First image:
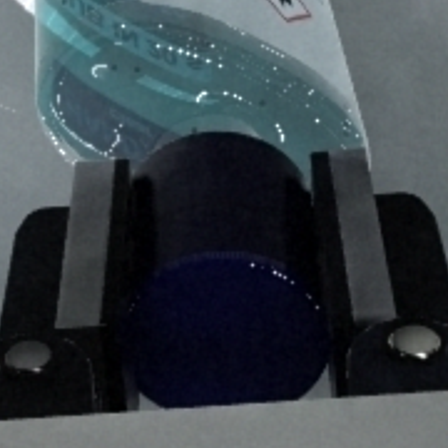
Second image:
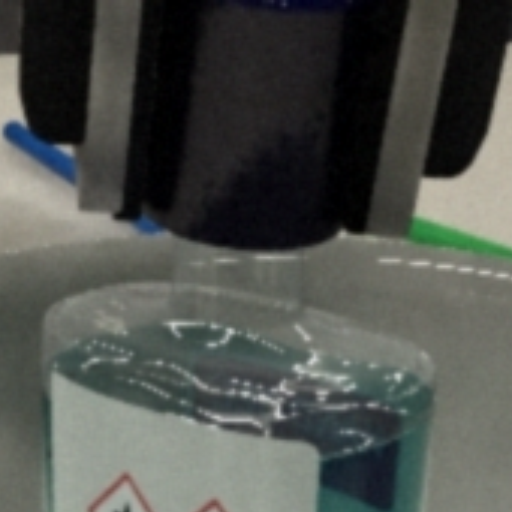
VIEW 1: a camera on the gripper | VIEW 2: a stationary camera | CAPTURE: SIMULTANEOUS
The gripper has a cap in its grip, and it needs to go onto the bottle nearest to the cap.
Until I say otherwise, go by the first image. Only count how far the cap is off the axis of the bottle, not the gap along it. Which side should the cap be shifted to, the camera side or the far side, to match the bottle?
The far side, 1.8 mm.

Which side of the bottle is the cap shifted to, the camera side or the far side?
The camera side, 1.8 mm.

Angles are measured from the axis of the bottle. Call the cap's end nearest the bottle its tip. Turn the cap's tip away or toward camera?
toward

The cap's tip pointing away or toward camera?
away

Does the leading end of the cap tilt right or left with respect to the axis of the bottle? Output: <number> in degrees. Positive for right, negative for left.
+3

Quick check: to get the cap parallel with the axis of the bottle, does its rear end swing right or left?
right

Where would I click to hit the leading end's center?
(217, 208)

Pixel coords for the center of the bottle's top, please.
(210, 160)

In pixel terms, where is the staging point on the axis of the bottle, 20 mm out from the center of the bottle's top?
(225, 263)

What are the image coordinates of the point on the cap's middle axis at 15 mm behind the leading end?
(221, 282)

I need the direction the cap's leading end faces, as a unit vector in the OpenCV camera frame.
[0.04, -0.47, 0.88]

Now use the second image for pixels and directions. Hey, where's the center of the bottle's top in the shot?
(234, 305)

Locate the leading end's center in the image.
(240, 209)

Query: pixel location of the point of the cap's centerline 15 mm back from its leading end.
(256, 76)

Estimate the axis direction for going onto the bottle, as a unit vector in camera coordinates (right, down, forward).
[-0.01, 0.88, 0.48]

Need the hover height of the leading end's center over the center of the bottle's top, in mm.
11.9

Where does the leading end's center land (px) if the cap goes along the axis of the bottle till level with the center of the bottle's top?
(236, 310)

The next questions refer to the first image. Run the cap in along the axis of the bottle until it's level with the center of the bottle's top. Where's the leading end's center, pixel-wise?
(208, 150)
